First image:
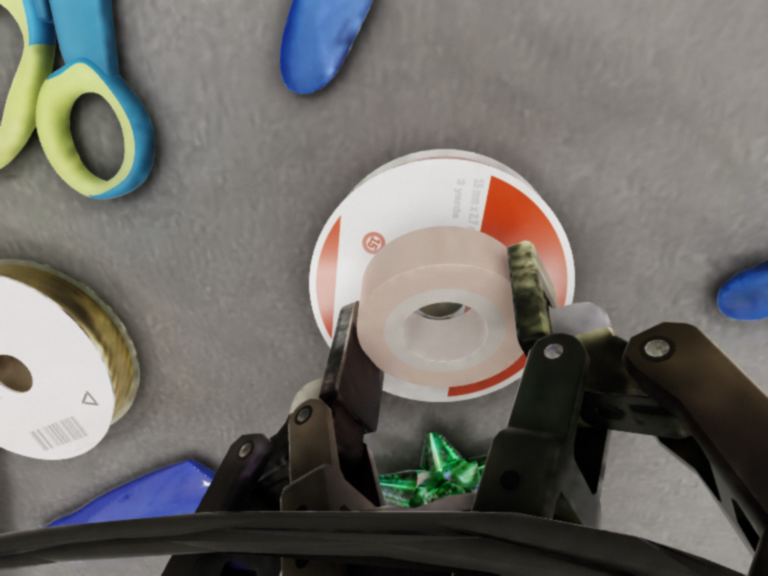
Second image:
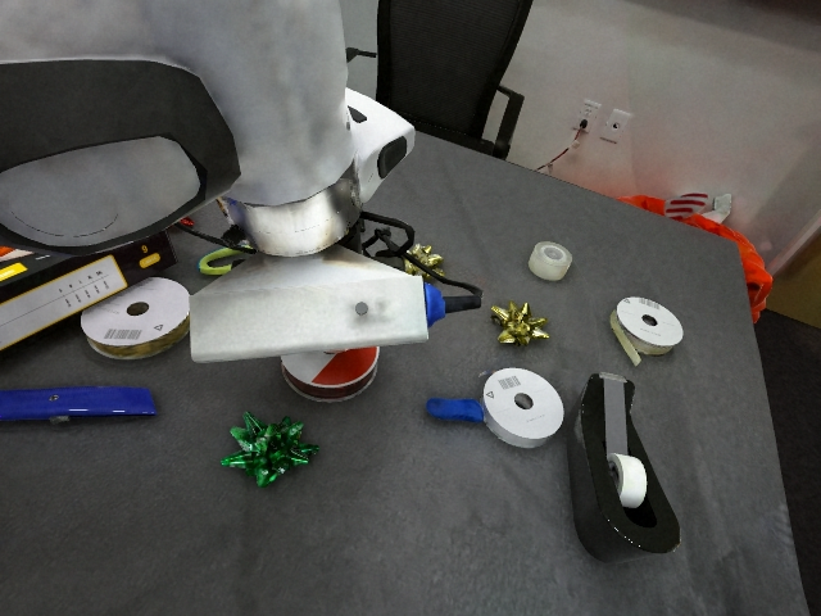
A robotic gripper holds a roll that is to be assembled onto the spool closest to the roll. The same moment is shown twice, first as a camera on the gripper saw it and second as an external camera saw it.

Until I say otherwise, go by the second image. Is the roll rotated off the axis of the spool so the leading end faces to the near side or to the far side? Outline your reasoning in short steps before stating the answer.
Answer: Leading end at [335, 328]
10 mm back along its center line: [334, 324]
If it were straight, that would be at [335, 321]
The difference has a component of 2.2 px to the near side
At about 0.76 px/mm, that's 2.2 / 0.76 = 2.9 mm
Its tail end leans asin(2.9 / 10) = 17° that way, so its leading end points to the far side
Answer: far side

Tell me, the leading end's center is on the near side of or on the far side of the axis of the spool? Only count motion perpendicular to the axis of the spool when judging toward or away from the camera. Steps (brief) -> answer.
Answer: The second image: leading end at [335, 328], spool at [330, 346]
The first image: leading end at [440, 291], spool at [438, 293]
Let g be the gap along the axis, d the offset away from the second image's camera, and s the offset to the right in the second image
s ≈ 3.9 mm
In the second image it looks 17.7 mm out along the axis: 0.63 g + 0.78 d - 0.01 s = 17.7
In the first image it looks -0.7 mm out along the axis: 0.4 g - 0.85 d - 0.33 s = -0.7
Solving: g = 18.3 mm, d = 7.9 mm
Answer: far side

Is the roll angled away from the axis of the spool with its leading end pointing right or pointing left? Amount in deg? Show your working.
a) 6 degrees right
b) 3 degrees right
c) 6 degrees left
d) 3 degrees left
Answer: Leading end at [335, 328]
10 mm back along its center line: [334, 324]
If it were straight, that would be at [335, 321]
The difference has a component of 1.1 px left
At about 1.04 px/mm, that's 1.1 / 1.04 = 1.1 mm
Its tail end leans asin(1.1 / 10) = 6° that way, so its leading end points right
Answer: a

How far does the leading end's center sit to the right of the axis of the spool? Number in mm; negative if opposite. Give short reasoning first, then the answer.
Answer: Leading end at [335, 328], spool at [330, 346]
Gap along the axis ≈ 18.2 mm
Pushed straight on, it lands at [334, 340]
Its miss has a component of 3.9 px right
Scale that way ≈ 1.0 px/mm
Offset = 3.9 / 1.0 = 3.9 mm
Answer: 3.9
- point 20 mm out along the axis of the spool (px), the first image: [440, 317]
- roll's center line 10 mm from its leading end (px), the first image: [442, 312]
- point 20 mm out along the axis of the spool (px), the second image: [330, 333]
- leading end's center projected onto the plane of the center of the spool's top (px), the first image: [439, 271]

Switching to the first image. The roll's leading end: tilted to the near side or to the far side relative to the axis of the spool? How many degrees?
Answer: 18 degrees to the near side

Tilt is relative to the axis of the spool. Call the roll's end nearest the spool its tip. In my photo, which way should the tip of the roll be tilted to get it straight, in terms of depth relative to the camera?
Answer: Away from the camera
